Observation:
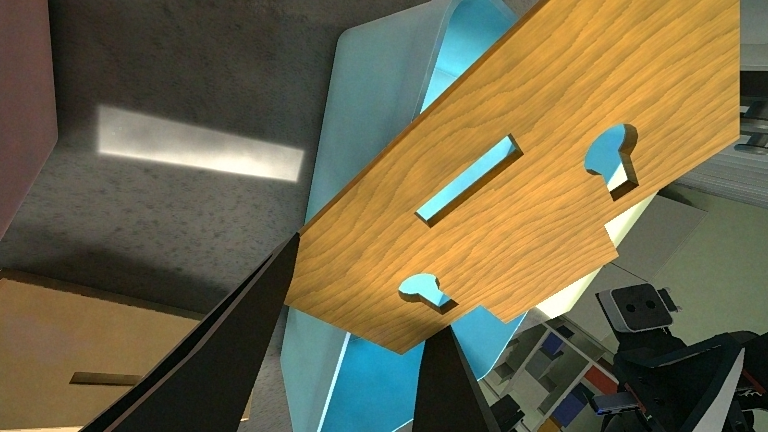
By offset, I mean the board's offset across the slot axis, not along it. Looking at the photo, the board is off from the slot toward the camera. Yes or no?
Yes
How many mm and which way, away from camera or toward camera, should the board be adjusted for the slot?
2.6 mm away from the camera.
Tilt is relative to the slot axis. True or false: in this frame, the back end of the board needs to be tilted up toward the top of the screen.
False
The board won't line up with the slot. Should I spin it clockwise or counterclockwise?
Spin it 11.7° counterclockwise.
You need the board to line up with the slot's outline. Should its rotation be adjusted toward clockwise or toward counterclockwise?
It should be adjusted toward counterclockwise.
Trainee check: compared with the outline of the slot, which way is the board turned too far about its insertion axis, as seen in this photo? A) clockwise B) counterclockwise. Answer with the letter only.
A
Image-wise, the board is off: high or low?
Low
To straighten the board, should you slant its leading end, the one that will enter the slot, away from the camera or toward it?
toward
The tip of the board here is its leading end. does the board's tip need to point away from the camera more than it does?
no
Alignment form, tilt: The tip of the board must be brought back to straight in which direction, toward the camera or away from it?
The tip must be brought back 2.6° toward the camera.
